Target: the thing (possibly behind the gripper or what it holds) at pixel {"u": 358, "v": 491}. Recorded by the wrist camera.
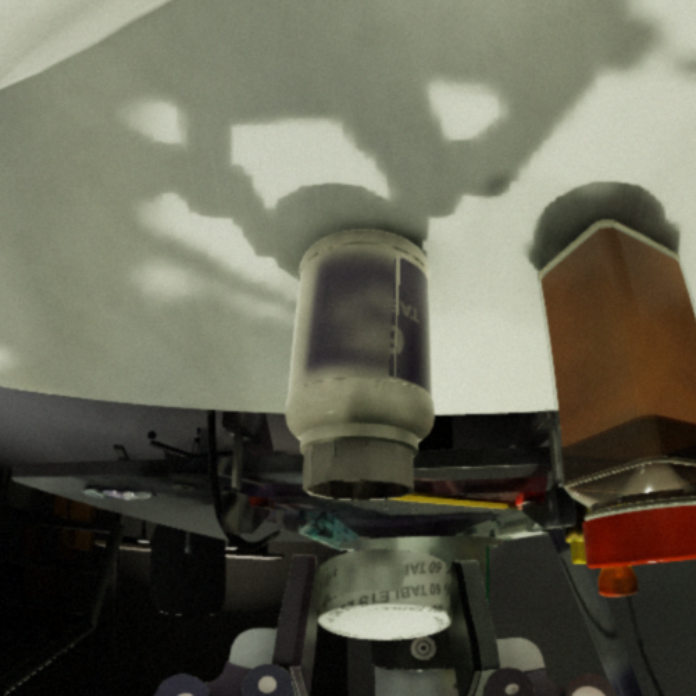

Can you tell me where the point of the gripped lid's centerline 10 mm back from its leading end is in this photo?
(384, 608)
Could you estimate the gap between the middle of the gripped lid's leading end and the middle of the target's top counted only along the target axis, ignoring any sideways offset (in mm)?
25.3
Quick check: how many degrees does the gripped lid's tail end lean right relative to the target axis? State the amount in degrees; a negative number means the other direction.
-1
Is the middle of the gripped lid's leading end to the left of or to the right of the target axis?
right
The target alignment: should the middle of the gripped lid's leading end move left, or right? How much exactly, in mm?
7.8 mm left
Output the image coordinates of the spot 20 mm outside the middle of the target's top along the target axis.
(358, 558)
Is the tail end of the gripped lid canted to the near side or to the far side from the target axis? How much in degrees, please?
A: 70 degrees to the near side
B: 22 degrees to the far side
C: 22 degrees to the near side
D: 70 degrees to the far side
C
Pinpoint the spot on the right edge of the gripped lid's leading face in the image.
(450, 576)
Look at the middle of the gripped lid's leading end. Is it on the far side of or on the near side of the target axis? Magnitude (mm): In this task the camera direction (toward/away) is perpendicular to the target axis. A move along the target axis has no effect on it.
Unclear from this view: probably between 7.0 mm to the near side and 4.0 mm to the far side. A closer look or another angle would help.
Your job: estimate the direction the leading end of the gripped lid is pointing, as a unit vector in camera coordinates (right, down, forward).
[-0.03, -0.81, 0.59]
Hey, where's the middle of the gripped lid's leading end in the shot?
(384, 576)
